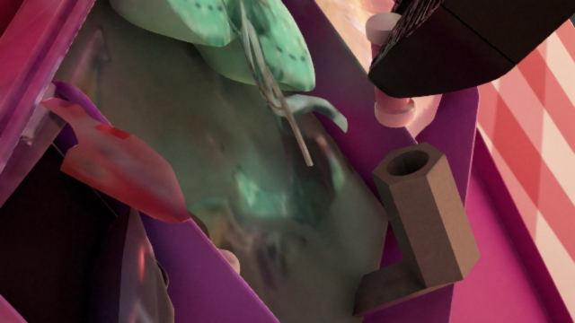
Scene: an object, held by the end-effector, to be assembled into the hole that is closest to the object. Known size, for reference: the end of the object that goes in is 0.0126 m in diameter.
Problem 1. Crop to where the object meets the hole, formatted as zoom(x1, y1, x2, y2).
zoom(270, 0, 530, 260)
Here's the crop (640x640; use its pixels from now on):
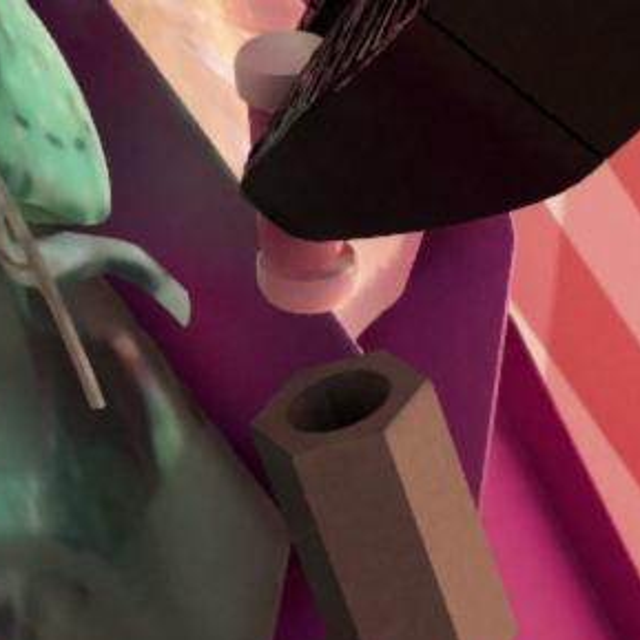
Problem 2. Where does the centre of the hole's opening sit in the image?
[338, 401]
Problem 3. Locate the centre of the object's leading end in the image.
[309, 289]
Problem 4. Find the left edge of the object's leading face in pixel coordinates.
[260, 296]
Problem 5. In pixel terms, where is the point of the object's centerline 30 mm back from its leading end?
[300, 78]
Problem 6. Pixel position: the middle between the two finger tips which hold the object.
[276, 176]
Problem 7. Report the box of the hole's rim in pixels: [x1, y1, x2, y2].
[286, 369, 390, 433]
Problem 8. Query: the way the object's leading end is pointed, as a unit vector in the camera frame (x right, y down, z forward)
[0.08, 0.83, 0.55]
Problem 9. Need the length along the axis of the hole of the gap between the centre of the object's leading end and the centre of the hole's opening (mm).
17 mm
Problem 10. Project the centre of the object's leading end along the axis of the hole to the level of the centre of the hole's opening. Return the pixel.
[350, 401]
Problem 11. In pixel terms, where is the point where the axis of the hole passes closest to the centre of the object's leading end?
[297, 289]
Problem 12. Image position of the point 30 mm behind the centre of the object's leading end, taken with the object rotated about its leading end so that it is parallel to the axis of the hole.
[234, 83]
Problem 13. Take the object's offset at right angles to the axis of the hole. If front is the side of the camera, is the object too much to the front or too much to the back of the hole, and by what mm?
Too much to the front, 1 mm.
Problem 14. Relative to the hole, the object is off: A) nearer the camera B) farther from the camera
A
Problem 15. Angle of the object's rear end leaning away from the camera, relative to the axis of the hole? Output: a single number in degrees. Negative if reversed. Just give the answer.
-5.5
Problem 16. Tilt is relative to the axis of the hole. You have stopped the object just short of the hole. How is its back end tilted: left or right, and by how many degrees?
Right, 14.6°
